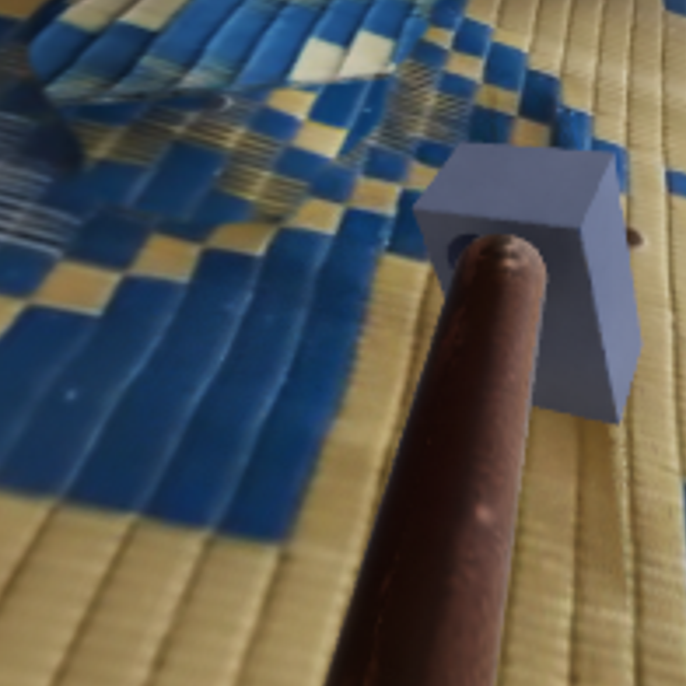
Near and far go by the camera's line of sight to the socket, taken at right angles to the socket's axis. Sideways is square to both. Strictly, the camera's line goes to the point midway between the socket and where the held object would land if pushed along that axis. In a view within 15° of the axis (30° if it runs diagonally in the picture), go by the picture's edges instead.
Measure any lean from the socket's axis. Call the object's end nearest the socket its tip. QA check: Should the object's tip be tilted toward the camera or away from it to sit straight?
The tip should be tilted 13° toward the camera.
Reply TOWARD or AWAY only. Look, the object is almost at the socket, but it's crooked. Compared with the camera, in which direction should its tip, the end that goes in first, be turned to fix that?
TOWARD
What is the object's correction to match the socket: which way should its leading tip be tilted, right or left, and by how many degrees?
Right, 11 degrees
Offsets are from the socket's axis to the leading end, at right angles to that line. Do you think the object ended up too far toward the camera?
Yes
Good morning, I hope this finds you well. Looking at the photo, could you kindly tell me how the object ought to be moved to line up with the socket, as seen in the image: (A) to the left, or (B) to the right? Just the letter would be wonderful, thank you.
A
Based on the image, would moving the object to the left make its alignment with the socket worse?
No
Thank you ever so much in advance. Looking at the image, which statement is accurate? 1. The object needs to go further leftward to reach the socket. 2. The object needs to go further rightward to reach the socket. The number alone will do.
1
